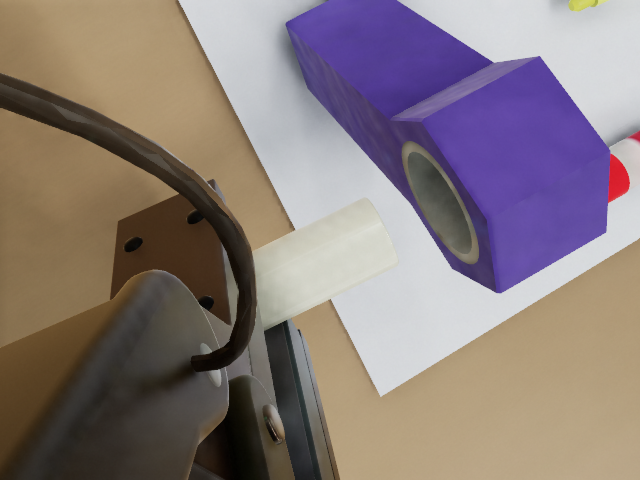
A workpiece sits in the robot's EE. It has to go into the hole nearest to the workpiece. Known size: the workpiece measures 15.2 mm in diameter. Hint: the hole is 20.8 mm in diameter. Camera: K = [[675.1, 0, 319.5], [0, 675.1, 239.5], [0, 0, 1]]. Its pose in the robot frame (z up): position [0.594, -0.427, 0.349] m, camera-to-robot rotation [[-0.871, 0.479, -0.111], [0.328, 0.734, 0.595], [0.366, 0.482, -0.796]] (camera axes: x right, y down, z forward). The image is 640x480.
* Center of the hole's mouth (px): (438, 203)
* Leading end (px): (382, 230)
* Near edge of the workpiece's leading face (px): (386, 228)
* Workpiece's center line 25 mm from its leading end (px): (268, 285)
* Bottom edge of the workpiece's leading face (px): (399, 265)
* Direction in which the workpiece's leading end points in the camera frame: [0.90, -0.44, 0.04]
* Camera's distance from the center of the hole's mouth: 12.3 cm
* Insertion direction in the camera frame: [0.87, -0.48, 0.11]
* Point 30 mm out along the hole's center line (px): (292, 284)
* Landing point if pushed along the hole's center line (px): (418, 210)
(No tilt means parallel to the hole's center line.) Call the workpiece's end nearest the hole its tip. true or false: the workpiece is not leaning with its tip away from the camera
true
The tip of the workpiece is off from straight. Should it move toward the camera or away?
away
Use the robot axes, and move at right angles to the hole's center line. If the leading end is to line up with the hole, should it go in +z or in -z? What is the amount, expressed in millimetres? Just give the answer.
+z, 11 mm
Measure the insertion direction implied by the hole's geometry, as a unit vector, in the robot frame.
[-1.00, 0.00, 0.00]
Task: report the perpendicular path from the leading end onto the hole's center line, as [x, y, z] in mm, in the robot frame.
[0.0, -8.4, 11.4]
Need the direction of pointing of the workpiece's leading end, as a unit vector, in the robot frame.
[-1.00, 0.00, 0.09]
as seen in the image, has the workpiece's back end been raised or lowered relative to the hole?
it's been raised.
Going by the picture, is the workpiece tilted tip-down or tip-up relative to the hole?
tip-down
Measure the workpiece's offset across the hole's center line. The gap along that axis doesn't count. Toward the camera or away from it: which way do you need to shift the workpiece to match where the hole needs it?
Toward
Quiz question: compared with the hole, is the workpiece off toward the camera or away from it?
Away from it
